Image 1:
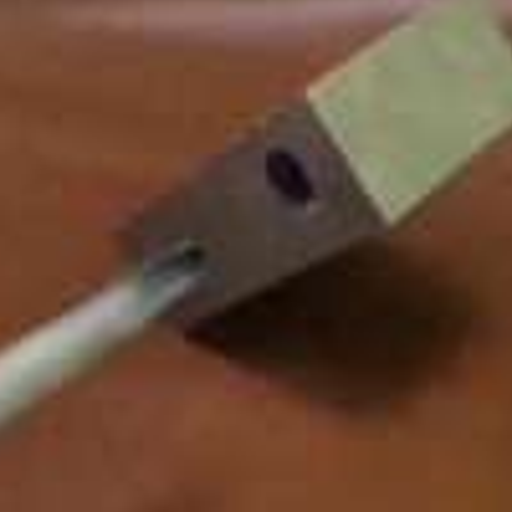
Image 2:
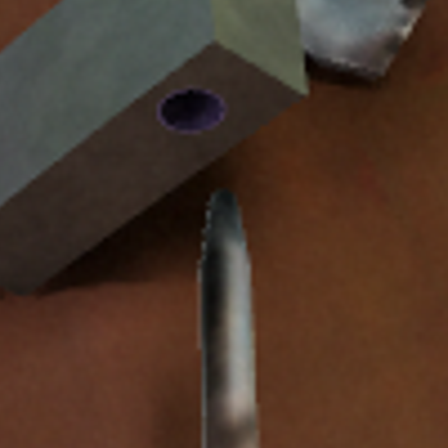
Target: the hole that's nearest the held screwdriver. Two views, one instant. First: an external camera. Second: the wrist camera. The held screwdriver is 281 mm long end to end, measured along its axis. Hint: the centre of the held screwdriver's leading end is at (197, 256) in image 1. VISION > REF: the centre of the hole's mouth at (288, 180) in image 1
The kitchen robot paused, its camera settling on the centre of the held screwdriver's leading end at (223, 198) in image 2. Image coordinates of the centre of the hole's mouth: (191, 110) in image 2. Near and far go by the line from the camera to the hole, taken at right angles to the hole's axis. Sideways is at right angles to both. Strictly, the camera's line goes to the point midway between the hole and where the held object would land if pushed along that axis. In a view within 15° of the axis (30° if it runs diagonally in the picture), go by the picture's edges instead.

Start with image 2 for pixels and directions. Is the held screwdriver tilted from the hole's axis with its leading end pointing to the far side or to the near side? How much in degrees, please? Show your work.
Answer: If it were straight, the held screwdriver would be seen about 51° from end-on
It's seen about 46° from end-on
Its tail end leans 51 - 46 = 5° to the near side, so its leading end points to the far side
Final answer: 5° to the far side
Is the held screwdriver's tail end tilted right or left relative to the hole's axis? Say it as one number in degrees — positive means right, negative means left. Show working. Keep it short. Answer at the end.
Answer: Leading end at (223, 198)
30 mm back along its center line: (234, 388)
If it were straight, that would be at (239, 401)
The difference has a component of 3.9 px left
At about 8.83 px/mm, that's 3.9 / 8.83 = 0.4 mm
Its tail end leans asin(0.4 / 30) = 1° that way, so its leading end points right
Final answer: -1
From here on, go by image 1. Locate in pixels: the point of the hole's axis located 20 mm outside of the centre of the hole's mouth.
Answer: (164, 280)
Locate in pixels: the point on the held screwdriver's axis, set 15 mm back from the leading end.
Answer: (90, 331)
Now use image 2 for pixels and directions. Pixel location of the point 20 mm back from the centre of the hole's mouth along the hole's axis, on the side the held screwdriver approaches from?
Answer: (199, 230)
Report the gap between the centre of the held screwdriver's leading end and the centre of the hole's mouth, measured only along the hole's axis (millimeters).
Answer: 17.5
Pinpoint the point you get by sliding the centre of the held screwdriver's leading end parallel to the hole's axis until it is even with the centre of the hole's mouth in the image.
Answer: (214, 94)
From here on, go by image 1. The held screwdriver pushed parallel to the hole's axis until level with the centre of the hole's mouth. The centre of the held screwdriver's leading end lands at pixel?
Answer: (307, 169)
